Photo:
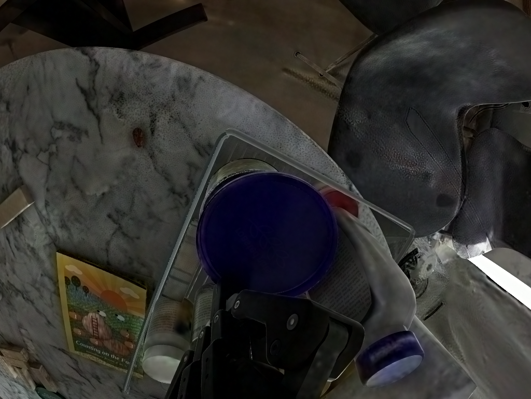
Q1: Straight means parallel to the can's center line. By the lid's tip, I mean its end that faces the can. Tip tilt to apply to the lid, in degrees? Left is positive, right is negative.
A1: +3°
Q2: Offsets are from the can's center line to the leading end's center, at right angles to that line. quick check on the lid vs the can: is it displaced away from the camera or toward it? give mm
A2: toward the camera, 6 mm
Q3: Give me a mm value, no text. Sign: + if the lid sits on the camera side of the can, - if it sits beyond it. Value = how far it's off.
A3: 6
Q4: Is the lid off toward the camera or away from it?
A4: toward
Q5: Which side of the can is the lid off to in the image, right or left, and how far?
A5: Right, 6 mm
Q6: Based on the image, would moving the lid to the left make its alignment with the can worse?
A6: No
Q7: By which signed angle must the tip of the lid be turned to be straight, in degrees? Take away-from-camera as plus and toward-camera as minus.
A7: -3°
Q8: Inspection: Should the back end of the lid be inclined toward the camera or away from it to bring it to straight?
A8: The back end should be inclined 3° away from the camera.
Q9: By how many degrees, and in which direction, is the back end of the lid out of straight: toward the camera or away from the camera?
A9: 3°, toward the camera
